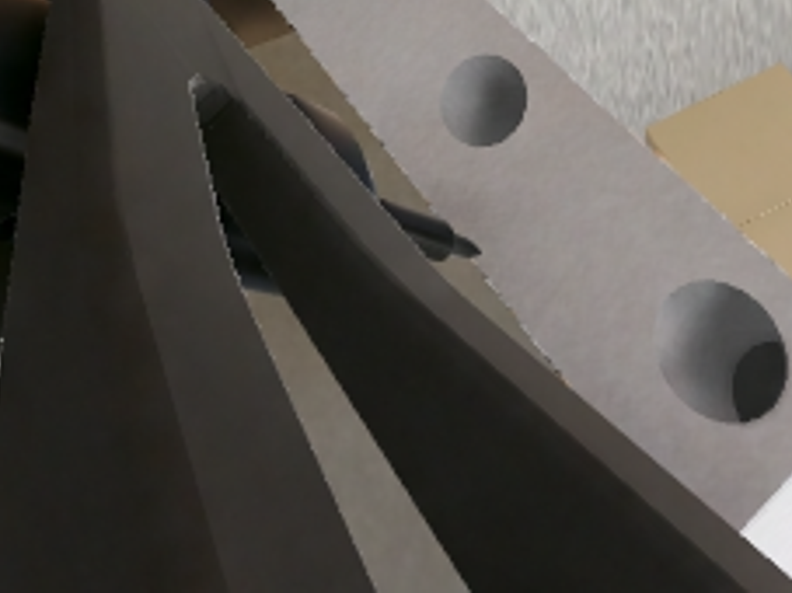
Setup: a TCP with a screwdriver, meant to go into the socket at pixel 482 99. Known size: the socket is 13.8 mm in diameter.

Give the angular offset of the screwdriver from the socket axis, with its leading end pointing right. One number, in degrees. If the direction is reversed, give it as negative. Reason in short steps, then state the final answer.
Leading end at [478, 252]
50 mm back along its center line: [219, 172]
If it were straight, that would be at [256, 111]
The difference has a component of 41.6 px left
At about 8.56 px/mm, that's 41.6 / 8.56 = 4.9 mm
Its tail end leans asin(4.9 / 50) = 6° that way, so its leading end points right
So: +6
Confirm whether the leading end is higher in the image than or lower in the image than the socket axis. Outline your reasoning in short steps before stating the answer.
Leading end at [478, 252], socket at [482, 99]
Gap along the axis ≈ 3.9 mm
Pushed straight in, it lands at [491, 260]
Its miss has a component of 158.0 px down in the image
Scale that way ≈ 7.44 px/mm
Offset = 158.0 / 7.44 = 21.2 mm
So: Lower
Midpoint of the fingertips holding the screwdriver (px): [62, 42]
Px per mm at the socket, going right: 6.5
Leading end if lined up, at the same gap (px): [470, 89]
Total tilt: 8 degrees
